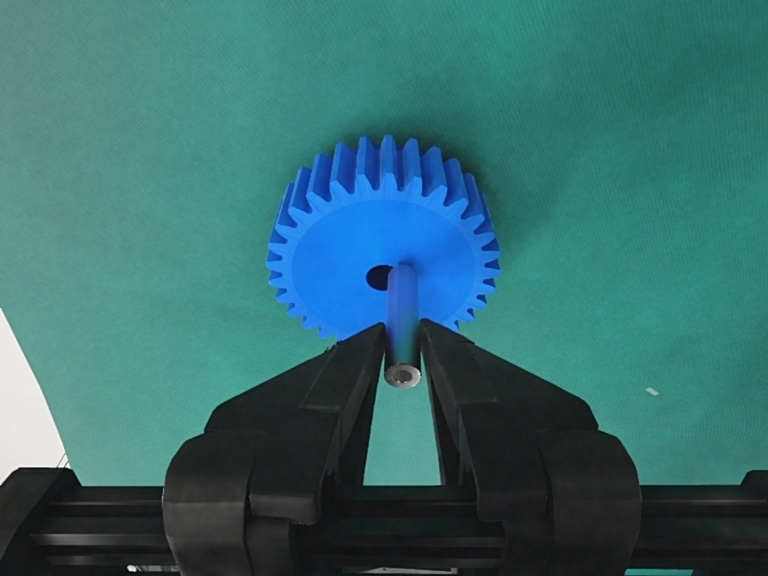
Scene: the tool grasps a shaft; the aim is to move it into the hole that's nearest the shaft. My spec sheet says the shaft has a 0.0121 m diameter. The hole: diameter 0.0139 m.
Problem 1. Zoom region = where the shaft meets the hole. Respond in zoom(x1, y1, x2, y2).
zoom(310, 220, 480, 390)
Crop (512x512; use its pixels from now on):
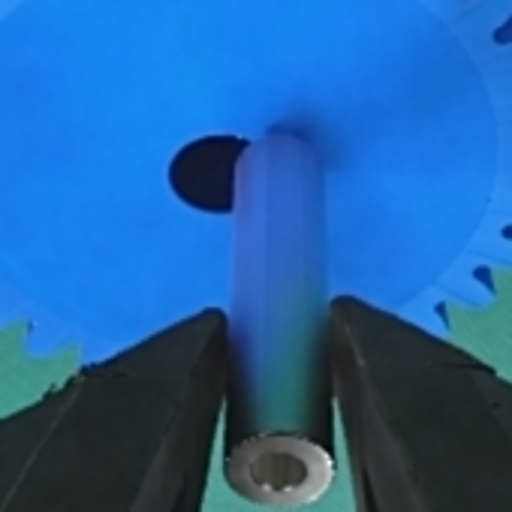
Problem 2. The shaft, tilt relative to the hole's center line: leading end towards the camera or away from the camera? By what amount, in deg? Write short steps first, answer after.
If it were straight, the shaft would be seen about 41° from end-on
It's seen about 37° from end-on
Its rear end leans 41 - 37 = 4° towards the camera, so its leading end points away from the camera
=> Away, 4°
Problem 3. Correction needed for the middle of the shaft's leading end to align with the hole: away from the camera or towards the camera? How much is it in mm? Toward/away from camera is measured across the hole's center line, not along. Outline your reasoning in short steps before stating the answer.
Leading end at (279, 169), hole at (221, 175)
Gap along the axis ≈ 4.0 mm
Pushed straight in, it lands at (278, 150)
Its miss has a component of 23.9 px towards the camera
Scale that way ≈ 5.45 px/mm
Offset = 23.9 / 5.45 = 4.4 mm
=> Away, 4.4 mm
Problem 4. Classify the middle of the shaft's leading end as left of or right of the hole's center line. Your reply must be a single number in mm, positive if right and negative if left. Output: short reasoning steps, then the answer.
Leading end at (279, 169), hole at (221, 175)
Gap along the axis ≈ 4.0 mm
Pushed straight in, it lands at (278, 150)
Its miss has a component of 58.2 px right
Scale that way ≈ 7.22 px/mm
Offset = 58.2 / 7.22 = 8.1 mm
=> 8.1
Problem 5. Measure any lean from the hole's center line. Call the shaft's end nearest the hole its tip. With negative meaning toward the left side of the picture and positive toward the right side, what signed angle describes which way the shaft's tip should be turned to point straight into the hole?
-2°
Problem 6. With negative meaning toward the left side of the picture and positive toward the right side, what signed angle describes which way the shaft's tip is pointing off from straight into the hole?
+2°
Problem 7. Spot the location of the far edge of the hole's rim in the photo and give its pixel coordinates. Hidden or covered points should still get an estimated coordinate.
(222, 212)
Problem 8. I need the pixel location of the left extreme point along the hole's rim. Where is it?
(171, 176)
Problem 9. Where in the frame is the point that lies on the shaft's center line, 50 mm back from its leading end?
(278, 448)
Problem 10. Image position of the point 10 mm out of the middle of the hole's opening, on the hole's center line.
(221, 224)
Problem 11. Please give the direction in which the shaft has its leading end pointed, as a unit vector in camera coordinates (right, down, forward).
[0.03, -0.62, 0.79]
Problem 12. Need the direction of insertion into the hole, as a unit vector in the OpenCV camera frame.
[0.00, -0.68, 0.74]
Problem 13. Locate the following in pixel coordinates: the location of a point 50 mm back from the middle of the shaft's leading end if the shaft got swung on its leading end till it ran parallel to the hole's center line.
(293, 472)
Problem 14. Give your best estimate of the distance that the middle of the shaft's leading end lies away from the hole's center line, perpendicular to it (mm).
9.2 mm
